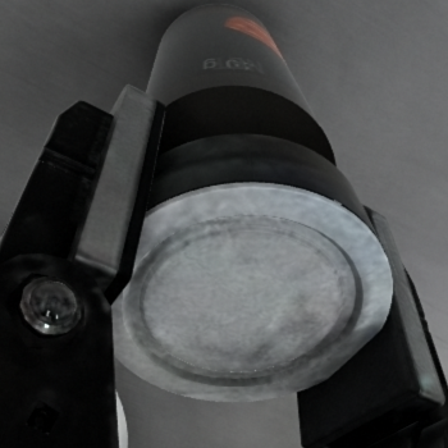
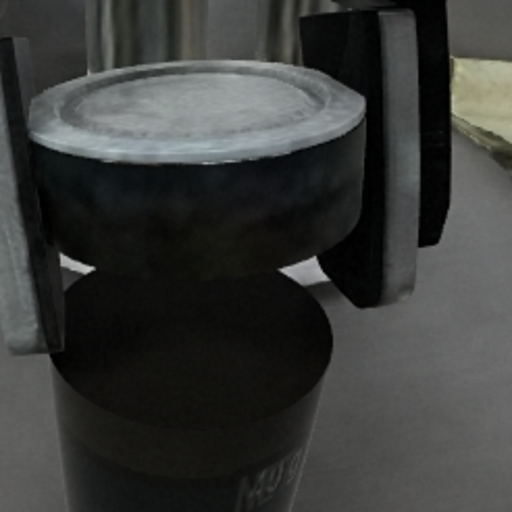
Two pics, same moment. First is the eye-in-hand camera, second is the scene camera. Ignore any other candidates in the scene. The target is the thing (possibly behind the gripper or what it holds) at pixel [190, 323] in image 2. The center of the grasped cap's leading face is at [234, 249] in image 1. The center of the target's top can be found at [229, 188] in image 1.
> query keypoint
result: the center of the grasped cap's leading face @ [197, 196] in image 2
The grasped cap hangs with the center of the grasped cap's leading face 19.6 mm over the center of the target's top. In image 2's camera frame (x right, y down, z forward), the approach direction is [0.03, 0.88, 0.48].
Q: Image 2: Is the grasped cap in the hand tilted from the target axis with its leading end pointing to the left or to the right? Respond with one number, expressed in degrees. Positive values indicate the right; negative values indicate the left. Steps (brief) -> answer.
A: Leading end at [197, 196]
10 mm back along its center line: [193, 118]
If it were straight, that would be at [199, 119]
The difference has a component of 6.2 px to the left
At about 8.51 px/mm, that's 6.2 / 8.51 = 0.7 mm
Its rear end leans asin(0.7 / 10) = 4° that way, so its leading end points to the right
Answer: 4
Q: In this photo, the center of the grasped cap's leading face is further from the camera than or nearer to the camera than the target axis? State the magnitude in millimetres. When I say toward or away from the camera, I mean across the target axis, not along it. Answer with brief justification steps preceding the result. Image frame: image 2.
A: Image 2: leading end at [197, 196], target at [190, 323]
Image 1: leading end at [234, 249], target at [229, 188]
Let g be the gap along the axis, d the offset away from image 2's camera, and s the offset to the right in image 2
s ≈ 0.0 mm
In image 2 it looks 15.7 mm out along the axis: 0.79 g + 0.61 d = 15.7
In image 1 it looks -0.2 mm across the axis (right is positive): -0.76 d - 0.65 s = -0.2
Solving: g = 19.7 mm, d = 0.3 mm
Answer: Further, 0.3 mm
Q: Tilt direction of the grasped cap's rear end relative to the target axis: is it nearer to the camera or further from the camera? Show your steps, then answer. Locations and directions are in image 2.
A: Leading end at [197, 196]
10 mm back along its center line: [193, 118]
If it were straight, that would be at [199, 119]
The difference has a component of 1.4 px further from the camera
At about 2.84 px/mm, that's 1.4 / 2.84 = 0.5 mm
Its rear end leans asin(0.5 / 10) = 3° that way, so its leading end points nearer to the camera
Answer: Further
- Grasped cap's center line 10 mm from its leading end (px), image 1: [240, 295]
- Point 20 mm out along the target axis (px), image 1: [236, 250]
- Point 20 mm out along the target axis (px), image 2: [196, 194]
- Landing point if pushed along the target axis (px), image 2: [190, 322]
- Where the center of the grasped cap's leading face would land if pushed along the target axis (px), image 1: [228, 189]
